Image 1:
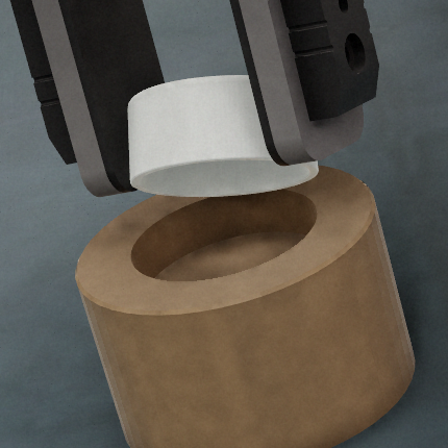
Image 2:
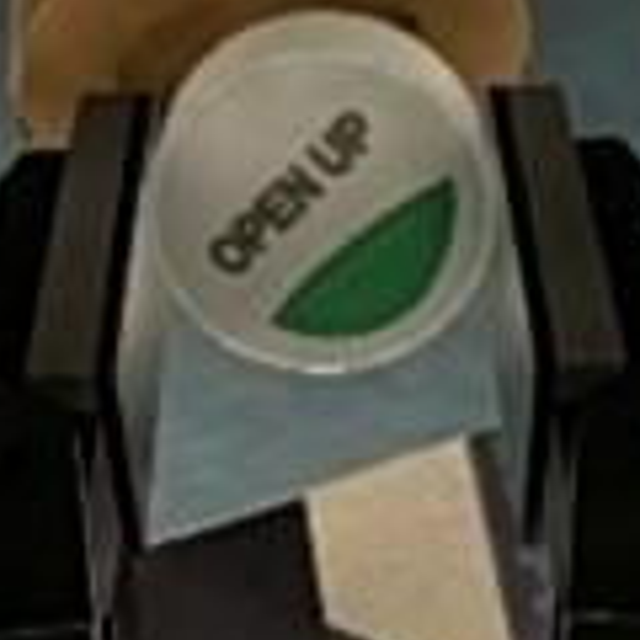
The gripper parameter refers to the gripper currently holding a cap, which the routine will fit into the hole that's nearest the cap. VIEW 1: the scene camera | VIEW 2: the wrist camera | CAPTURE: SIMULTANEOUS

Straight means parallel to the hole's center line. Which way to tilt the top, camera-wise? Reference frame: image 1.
Toward the camera.
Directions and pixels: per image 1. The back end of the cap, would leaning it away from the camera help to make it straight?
No
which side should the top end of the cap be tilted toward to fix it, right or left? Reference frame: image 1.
left
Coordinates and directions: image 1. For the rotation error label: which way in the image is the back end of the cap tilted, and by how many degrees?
Right, 12°
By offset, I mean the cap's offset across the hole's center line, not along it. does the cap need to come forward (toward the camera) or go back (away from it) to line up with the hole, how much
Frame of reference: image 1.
back, 1.9 mm
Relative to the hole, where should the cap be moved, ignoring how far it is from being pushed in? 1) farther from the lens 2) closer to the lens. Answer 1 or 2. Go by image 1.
1
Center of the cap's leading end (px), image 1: (224, 178)
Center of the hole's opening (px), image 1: (223, 233)
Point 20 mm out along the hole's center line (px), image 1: (193, 126)
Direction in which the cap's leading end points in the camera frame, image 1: [0.07, 0.99, -0.15]
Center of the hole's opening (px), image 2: (275, 88)
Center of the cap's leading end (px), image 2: (323, 170)
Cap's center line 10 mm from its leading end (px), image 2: (321, 203)
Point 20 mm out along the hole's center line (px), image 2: (303, 255)
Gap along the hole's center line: 10.4 mm
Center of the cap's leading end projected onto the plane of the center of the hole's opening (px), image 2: (308, 86)
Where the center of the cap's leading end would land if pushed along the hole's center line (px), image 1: (240, 234)
